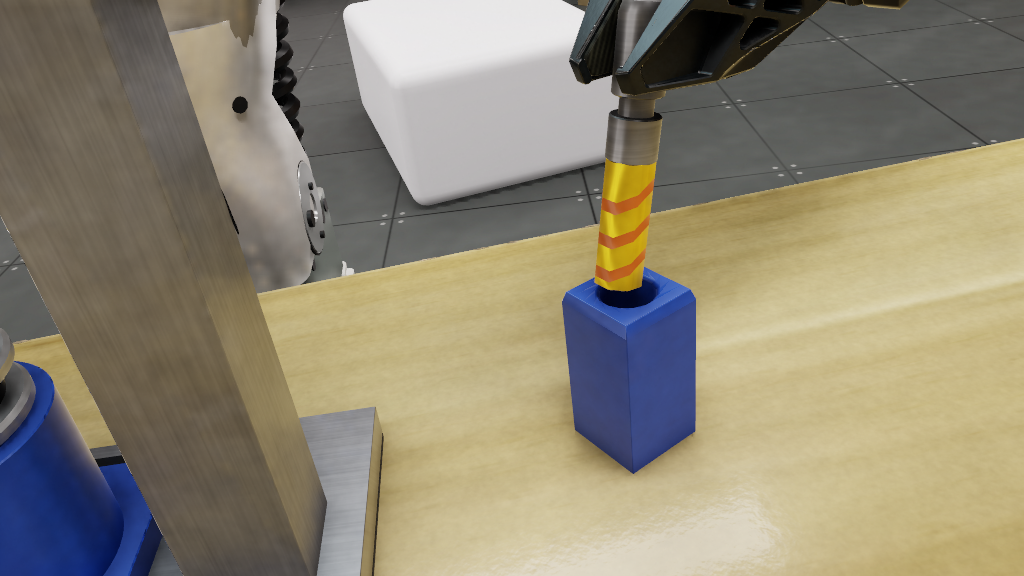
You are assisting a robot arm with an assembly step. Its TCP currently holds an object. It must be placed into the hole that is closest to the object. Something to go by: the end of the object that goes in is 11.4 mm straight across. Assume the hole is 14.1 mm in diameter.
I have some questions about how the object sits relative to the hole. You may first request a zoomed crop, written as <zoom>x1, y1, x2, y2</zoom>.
<zoom>520, 90, 760, 330</zoom>
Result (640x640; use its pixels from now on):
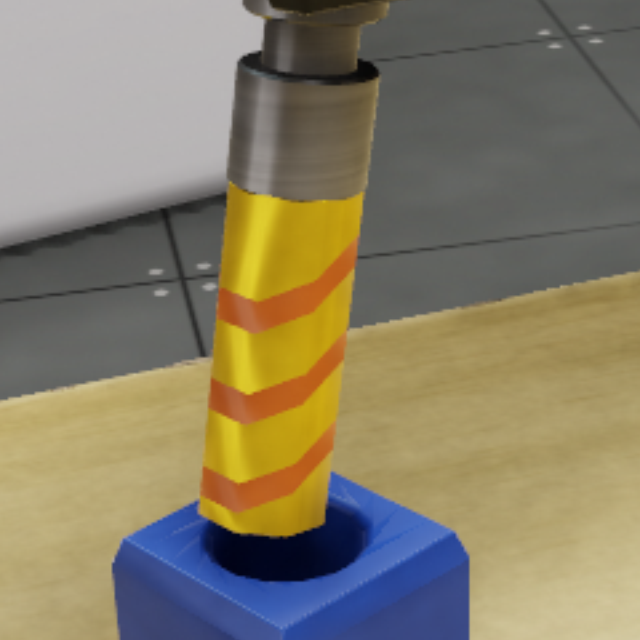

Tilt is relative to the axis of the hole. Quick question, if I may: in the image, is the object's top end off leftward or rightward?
It is off 8° rightward.

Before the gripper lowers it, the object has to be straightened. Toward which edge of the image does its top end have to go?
Left

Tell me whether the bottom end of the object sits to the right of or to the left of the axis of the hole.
left

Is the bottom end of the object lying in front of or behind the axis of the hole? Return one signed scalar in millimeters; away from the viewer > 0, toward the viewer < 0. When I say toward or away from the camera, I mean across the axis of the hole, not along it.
-2.1

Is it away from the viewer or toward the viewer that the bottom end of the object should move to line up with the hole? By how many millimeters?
away, 2.1 mm

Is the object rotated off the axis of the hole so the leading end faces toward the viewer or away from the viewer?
toward

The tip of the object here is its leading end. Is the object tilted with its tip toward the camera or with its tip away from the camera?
It's tilted 8° with its tip toward the camera.

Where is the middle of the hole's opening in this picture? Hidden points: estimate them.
[286, 534]

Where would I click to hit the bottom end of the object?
[260, 510]

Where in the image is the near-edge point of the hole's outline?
[289, 578]

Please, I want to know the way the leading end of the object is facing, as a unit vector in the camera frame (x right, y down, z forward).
[-0.04, 0.90, 0.42]

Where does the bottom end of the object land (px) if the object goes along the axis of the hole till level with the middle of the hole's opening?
[262, 547]

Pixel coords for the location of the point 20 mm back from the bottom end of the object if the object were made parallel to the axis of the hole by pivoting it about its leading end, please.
[249, 316]
